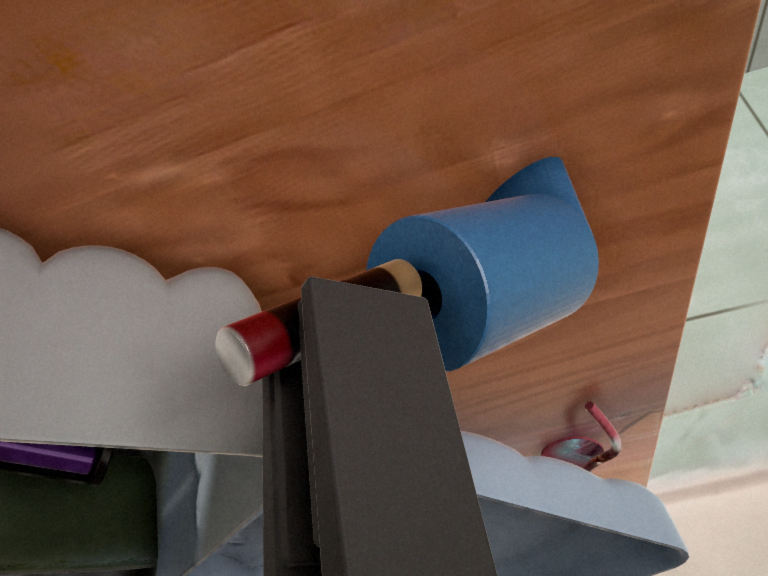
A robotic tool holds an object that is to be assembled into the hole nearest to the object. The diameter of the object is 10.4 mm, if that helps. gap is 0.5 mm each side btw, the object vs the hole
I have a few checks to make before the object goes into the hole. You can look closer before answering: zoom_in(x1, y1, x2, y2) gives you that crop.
zoom_in(320, 170, 490, 340)
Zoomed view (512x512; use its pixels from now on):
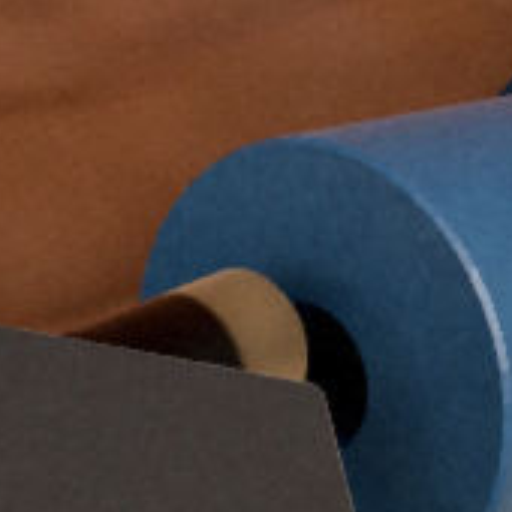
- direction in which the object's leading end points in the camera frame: [0.67, -0.29, 0.68]

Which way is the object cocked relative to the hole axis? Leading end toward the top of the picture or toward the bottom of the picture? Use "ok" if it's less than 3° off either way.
up
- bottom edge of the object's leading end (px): [291, 397]
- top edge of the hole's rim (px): [281, 303]
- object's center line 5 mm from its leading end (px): [219, 353]

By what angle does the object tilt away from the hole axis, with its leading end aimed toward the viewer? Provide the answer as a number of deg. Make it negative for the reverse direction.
2
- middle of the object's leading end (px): [267, 332]
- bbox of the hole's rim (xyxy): [245, 301, 367, 456]
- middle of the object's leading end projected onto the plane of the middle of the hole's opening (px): [295, 324]
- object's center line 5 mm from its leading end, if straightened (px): [218, 346]
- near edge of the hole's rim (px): [363, 362]
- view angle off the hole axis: 43°
